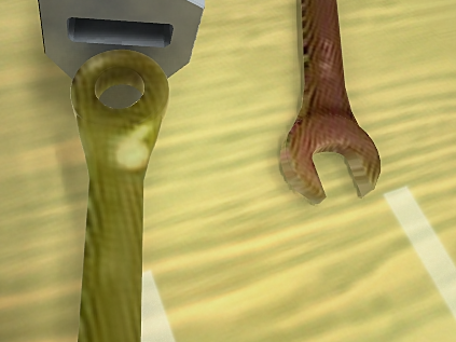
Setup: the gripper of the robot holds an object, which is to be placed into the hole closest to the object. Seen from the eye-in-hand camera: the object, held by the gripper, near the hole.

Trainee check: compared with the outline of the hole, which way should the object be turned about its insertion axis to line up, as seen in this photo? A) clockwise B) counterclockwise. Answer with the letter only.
A
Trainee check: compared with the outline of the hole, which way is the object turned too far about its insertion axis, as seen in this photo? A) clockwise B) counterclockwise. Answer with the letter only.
B
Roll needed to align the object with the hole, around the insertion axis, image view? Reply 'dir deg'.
cw 6
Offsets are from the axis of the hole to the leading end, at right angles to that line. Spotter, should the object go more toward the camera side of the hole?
Yes
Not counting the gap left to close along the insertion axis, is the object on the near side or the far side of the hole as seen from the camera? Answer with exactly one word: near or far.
far
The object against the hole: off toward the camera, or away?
away
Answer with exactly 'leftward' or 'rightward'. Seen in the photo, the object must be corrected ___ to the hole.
leftward
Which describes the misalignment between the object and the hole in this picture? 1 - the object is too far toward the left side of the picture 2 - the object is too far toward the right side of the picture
2
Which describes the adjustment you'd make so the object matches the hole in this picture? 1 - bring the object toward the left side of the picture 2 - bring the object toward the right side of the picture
1
